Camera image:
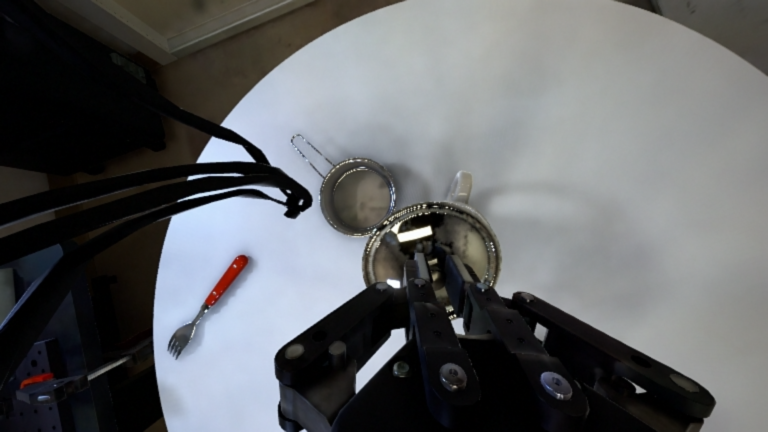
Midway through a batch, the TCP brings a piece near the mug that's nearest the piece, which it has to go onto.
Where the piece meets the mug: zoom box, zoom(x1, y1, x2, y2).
zoom(300, 140, 500, 340)
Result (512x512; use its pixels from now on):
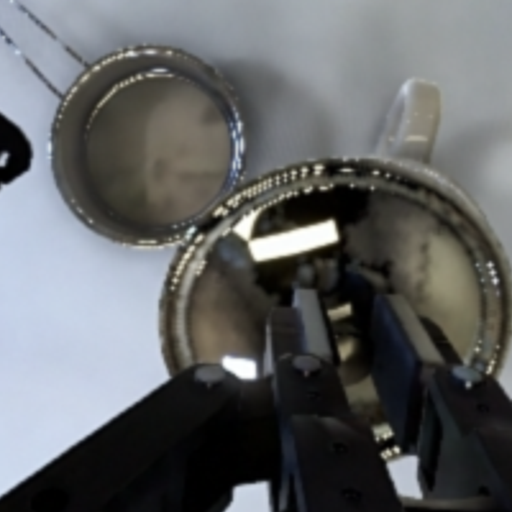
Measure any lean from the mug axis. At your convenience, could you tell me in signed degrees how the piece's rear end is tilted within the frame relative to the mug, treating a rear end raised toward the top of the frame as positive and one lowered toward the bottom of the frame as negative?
-20°
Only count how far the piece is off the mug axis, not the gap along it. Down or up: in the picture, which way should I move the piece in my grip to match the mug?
up
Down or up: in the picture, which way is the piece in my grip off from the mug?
down
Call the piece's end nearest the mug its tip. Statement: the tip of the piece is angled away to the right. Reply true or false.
false
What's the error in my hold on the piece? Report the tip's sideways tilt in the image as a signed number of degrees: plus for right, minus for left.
-6°
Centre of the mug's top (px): [379, 270]
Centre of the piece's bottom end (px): [333, 323]
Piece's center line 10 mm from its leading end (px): [338, 342]
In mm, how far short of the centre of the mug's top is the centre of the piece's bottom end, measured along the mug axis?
Hard to tell when looking along the axis: about 32 to 57 mm. A look from the side would help.
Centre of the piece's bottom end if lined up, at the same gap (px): [400, 287]
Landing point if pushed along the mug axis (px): [326, 298]
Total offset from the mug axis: 21 mm
